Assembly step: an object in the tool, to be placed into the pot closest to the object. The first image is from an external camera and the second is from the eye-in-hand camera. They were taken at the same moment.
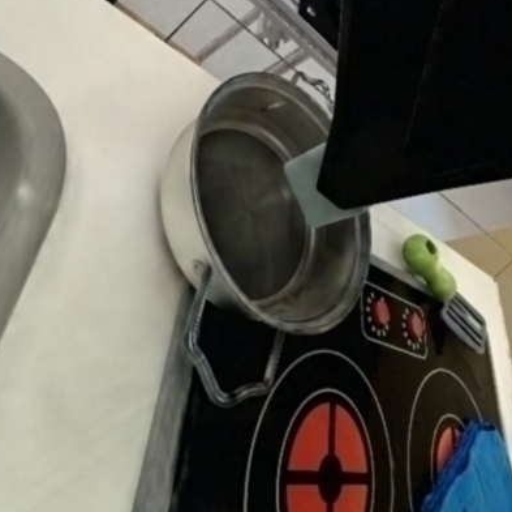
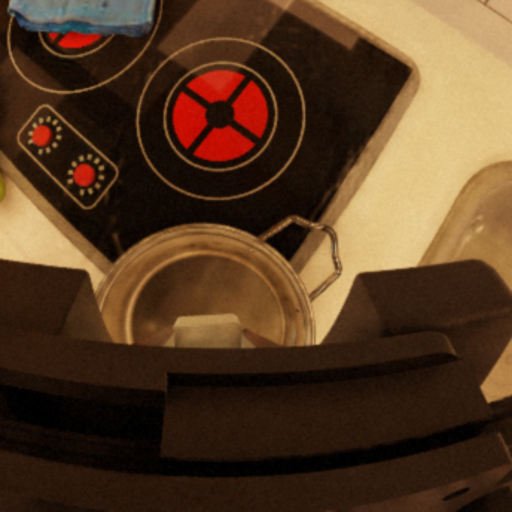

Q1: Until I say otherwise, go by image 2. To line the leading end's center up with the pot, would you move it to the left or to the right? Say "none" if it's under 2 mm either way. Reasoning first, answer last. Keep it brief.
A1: Leading end at [208, 343], pot at [197, 338]
Gap along the axis ≈ 12.6 mm
Pushed straight in, it lands at [212, 337]
Its miss has a component of 15.5 px to the right
Scale that way ≈ 2.35 px/mm
Offset = 15.5 / 2.35 = 6.6 mm
Answer: Left
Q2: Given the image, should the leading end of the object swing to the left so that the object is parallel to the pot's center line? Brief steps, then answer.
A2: Leading end at [208, 343]
10 mm back along its center line: [208, 349]
If it were straight, that would be at [205, 348]
The difference has a component of 3.1 px to the right
At about 2.67 px/mm, that's 3.1 / 2.67 = 1.2 mm
Its back end leans asin(1.2 / 10) = 7° that way, so its leading end points to the left
Answer: No
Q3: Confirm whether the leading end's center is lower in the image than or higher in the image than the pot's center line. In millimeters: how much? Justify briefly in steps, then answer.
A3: Leading end at [208, 343], pot at [197, 338]
Gap along the axis ≈ 12.6 mm
Pushed straight in, it lands at [212, 337]
Its miss has a component of 0.6 px toward the top of the picture
Scale that way ≈ 2.21 px/mm
Offset = 0.6 / 2.21 = 0.3 mm
Answer: Higher, 0.3 mm
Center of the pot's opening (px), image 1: [299, 191]
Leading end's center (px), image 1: [314, 187]
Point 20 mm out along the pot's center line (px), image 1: [339, 176]
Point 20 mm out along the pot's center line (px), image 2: [189, 347]
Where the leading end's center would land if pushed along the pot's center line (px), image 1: [289, 196]
